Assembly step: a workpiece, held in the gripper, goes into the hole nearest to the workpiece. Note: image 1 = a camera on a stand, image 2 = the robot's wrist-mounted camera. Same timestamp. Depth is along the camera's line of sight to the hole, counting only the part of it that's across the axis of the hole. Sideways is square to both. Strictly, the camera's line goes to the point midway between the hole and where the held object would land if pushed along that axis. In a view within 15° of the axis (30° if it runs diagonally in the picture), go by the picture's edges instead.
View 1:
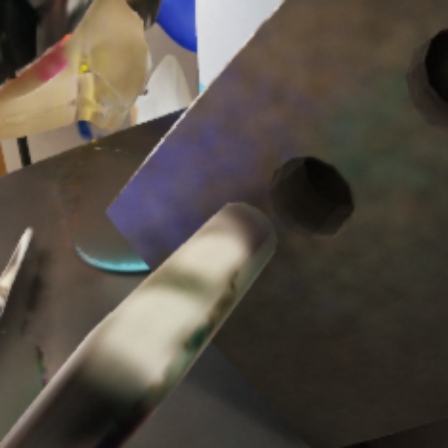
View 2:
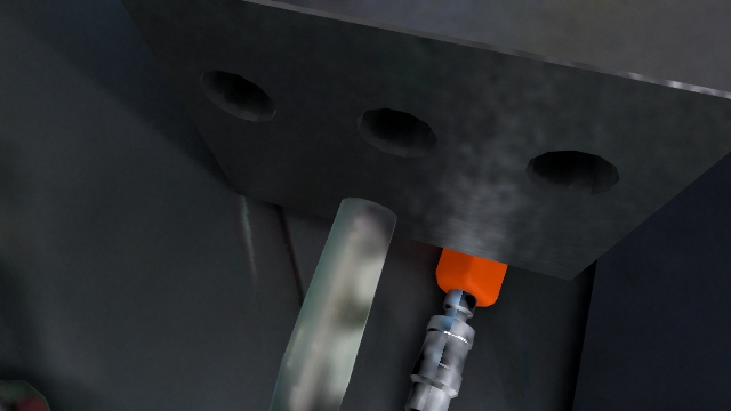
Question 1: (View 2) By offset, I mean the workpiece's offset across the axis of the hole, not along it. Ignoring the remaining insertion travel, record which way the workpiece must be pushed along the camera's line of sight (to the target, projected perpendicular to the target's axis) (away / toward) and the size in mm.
Away, 3.4 mm
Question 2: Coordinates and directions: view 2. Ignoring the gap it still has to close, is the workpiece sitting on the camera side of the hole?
Yes
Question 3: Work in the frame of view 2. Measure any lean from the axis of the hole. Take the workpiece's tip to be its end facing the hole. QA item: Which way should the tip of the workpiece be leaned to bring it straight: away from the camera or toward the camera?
The tip should be leaned 4.7° away from the camera.
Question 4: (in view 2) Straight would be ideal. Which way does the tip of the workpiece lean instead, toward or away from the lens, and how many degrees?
Toward the lens, 4.7°
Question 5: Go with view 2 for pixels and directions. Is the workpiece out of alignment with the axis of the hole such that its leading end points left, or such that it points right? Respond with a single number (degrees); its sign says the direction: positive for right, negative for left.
1.7
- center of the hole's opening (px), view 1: (310, 199)
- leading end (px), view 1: (246, 231)
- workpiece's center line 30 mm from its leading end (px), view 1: (126, 361)
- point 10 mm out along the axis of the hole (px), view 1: (287, 222)
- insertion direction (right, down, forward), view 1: [0.47, -0.35, 0.81]
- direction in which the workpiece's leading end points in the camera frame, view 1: [0.44, -0.43, 0.79]
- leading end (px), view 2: (369, 209)
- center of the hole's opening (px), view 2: (396, 134)
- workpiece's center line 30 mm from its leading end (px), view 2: (314, 369)
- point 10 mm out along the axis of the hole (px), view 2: (383, 175)
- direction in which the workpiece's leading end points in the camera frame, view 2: [0.31, -0.90, 0.31]
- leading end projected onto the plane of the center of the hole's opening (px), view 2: (396, 125)
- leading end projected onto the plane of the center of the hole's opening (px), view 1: (298, 185)
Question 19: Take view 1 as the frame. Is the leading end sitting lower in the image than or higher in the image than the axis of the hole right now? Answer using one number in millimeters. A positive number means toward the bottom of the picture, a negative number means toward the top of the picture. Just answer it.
-3.5
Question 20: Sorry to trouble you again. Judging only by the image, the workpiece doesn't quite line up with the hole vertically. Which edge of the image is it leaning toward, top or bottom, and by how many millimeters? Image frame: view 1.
Top, 3.5 mm
